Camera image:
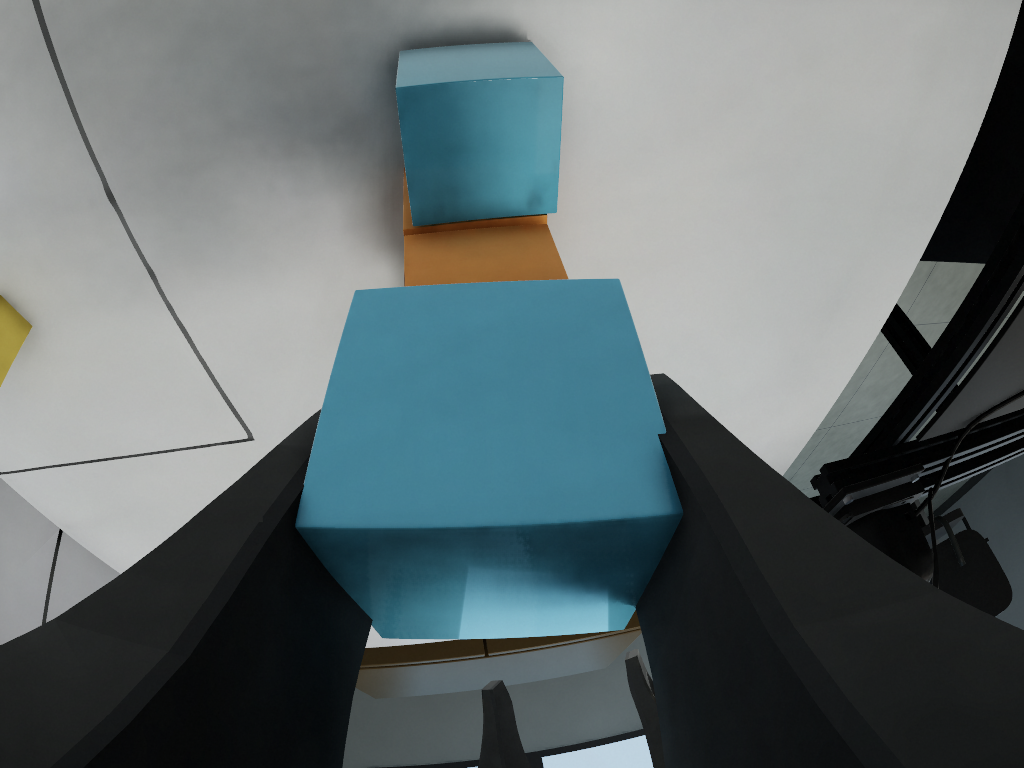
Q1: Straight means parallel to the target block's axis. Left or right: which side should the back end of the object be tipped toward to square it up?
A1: Right
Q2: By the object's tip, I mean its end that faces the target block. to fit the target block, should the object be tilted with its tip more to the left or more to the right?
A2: left
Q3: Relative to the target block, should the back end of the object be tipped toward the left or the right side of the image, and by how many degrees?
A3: Toward the right side, 6 degrees
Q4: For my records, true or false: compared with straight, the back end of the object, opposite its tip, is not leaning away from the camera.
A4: True
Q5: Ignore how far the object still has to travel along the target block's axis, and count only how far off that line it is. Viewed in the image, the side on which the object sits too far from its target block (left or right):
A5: Left
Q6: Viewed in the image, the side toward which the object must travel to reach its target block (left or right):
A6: Right
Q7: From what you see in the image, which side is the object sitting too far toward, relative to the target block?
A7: The left
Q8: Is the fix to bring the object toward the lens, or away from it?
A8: Toward the lens, 10.5 mm.
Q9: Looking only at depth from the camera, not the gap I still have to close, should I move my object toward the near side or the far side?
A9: Toward the near side.
